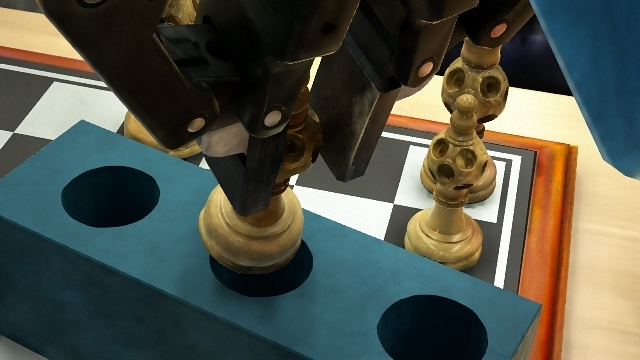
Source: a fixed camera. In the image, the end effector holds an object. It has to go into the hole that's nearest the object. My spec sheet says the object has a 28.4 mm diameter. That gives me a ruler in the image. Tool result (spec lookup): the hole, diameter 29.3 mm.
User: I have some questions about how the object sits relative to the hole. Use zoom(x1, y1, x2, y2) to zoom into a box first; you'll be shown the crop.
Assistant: zoom(160, 150, 370, 360)
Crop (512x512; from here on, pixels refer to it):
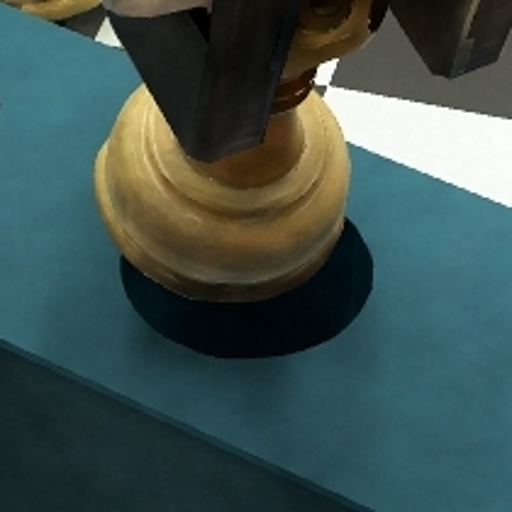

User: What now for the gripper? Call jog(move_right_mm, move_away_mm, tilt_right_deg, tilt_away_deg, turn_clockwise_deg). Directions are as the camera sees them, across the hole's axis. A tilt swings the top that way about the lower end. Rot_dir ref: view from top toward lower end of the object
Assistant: jog(3.3, 2.0, -8, 16, 0)

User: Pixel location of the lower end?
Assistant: (219, 198)

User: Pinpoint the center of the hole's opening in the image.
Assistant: (247, 269)

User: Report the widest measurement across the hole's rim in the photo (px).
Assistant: 253

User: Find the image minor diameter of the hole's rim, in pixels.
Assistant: 173

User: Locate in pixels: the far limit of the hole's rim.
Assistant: (248, 185)

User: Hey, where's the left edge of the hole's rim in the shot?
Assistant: (118, 267)

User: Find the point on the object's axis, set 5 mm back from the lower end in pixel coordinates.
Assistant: (226, 173)

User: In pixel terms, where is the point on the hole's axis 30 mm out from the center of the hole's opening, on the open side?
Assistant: (252, 66)

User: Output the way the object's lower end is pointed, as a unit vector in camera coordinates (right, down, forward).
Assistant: [-0.20, 0.58, 0.79]

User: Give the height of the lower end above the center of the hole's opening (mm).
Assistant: 13

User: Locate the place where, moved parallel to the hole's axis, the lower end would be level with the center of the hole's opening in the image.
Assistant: (218, 280)

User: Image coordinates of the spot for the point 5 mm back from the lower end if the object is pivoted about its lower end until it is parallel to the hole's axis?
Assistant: (220, 164)
